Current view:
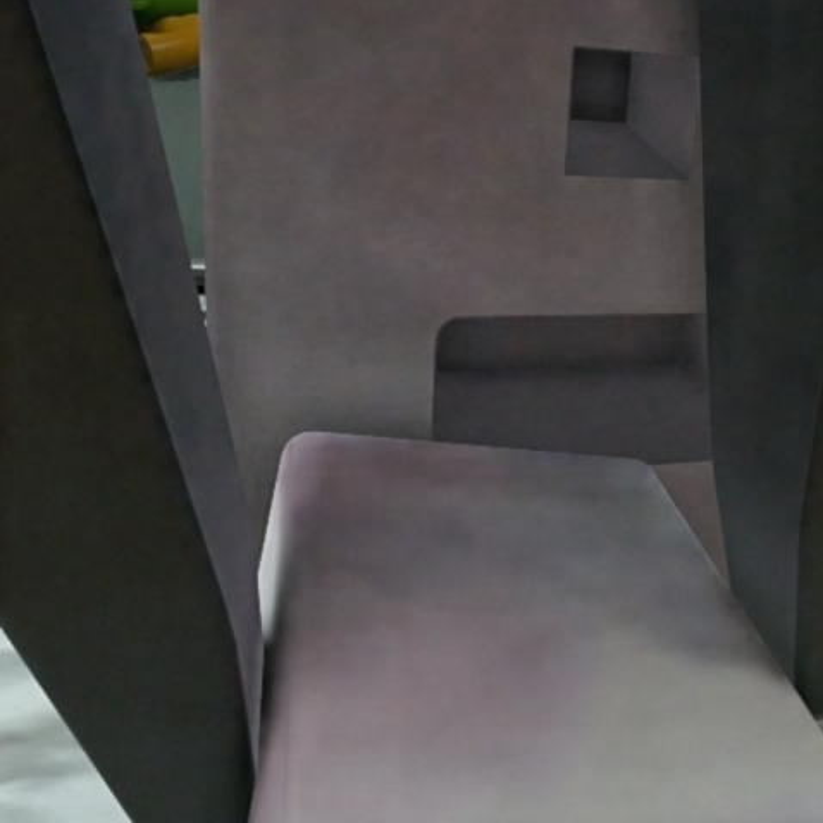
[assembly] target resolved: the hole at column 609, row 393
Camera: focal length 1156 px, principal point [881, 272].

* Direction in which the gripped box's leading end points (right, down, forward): [-0.43, -0.25, 0.87]

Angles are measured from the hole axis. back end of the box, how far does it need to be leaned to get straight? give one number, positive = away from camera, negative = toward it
+4°

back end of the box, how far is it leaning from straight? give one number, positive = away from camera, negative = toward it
-4°
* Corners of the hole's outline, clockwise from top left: [435, 316], [775, 311], [756, 457], [429, 481]
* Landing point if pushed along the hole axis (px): [451, 454]

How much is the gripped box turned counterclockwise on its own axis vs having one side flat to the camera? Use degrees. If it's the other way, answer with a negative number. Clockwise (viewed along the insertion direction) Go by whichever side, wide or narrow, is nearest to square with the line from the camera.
-24

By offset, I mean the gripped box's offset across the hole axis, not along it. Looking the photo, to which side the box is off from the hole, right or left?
Left
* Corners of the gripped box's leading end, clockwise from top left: [288, 422], [651, 455], [617, 594], [256, 583]
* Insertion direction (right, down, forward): [-0.42, -0.32, 0.85]
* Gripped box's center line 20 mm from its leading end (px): [500, 637]

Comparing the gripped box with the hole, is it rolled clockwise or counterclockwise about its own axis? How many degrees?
9° clockwise

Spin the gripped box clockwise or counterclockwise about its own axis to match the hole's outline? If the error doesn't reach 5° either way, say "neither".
Counterclockwise

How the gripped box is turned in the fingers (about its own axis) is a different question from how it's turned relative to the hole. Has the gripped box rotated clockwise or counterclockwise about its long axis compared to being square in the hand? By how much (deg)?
15° clockwise
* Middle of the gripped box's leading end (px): [466, 515]

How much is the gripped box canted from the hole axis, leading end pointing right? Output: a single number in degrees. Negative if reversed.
-1

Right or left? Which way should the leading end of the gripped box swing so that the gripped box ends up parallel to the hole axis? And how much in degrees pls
1° right
